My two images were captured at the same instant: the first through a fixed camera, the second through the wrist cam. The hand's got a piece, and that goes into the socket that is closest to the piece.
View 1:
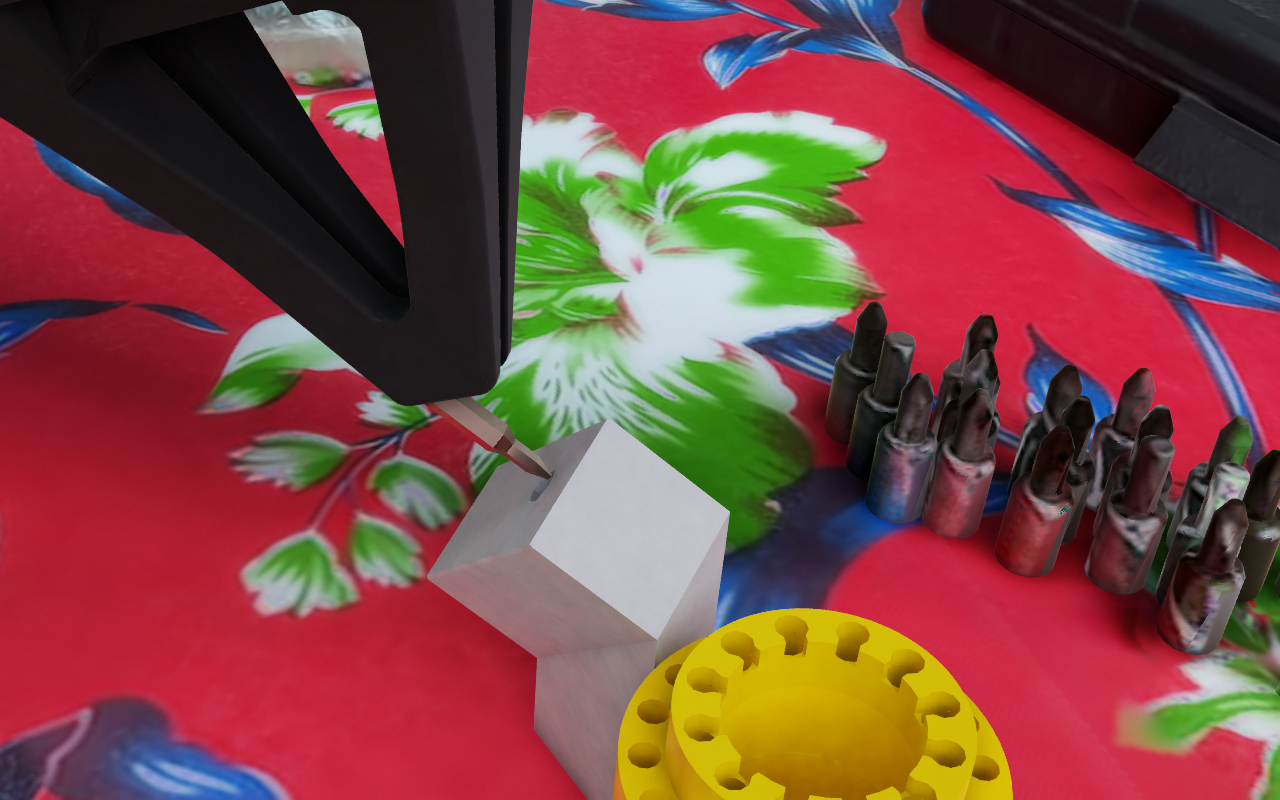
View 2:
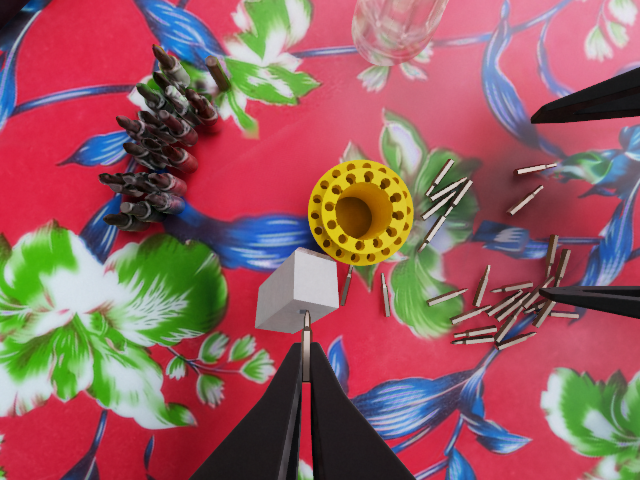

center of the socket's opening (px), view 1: [541, 486]
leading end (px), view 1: [549, 476]
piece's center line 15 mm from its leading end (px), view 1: [462, 411]
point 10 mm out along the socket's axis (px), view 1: [485, 444]
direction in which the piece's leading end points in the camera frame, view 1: [0.77, 0.60, 0.23]
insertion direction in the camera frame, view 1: [0.76, 0.60, 0.25]
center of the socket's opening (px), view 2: [302, 311]
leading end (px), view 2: [307, 310]
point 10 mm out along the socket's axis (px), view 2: [302, 335]
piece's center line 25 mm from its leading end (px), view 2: [306, 376]
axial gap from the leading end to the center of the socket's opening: 0.9 mm
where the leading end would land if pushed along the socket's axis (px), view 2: [307, 308]
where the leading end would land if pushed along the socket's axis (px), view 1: [555, 480]
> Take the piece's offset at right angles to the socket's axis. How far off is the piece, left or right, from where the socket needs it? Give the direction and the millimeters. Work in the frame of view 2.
2.0 mm right
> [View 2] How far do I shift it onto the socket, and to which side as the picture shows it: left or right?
2.0 mm to the left
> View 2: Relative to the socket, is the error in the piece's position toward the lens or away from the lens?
Toward the lens
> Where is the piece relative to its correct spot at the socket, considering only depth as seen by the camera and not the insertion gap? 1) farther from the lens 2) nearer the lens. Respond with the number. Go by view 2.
2
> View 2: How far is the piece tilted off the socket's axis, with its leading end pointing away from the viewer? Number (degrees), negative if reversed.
-1
